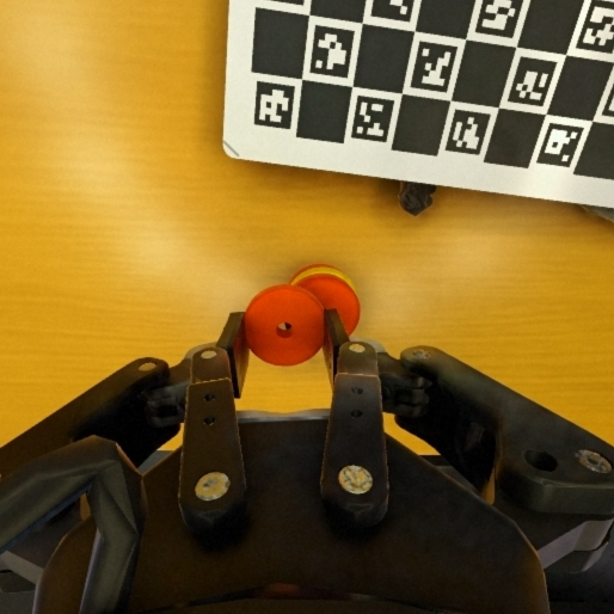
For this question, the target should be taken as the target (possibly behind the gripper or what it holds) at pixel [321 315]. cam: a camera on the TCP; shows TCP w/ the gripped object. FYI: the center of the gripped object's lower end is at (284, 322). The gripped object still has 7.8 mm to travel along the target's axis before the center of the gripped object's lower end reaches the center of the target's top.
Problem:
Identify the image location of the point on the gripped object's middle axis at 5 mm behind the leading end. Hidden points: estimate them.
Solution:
(284, 326)
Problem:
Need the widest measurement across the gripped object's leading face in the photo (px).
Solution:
81
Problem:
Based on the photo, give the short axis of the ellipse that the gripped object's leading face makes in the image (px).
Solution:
74
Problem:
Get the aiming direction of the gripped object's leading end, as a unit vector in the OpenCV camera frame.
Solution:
[0.00, -0.42, 0.91]
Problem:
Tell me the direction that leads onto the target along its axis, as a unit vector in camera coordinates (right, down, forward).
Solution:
[0.00, -0.43, 0.90]
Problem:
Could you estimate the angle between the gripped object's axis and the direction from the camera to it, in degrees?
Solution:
24
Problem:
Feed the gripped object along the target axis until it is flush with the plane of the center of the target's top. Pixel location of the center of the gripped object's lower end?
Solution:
(284, 315)
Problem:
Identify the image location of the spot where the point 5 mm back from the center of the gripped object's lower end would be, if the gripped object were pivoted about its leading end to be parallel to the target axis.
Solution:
(285, 326)
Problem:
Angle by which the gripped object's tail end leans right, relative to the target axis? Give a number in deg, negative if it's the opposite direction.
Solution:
0
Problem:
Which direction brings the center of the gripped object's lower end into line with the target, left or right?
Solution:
Right
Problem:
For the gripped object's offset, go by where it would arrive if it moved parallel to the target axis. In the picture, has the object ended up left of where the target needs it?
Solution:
Yes
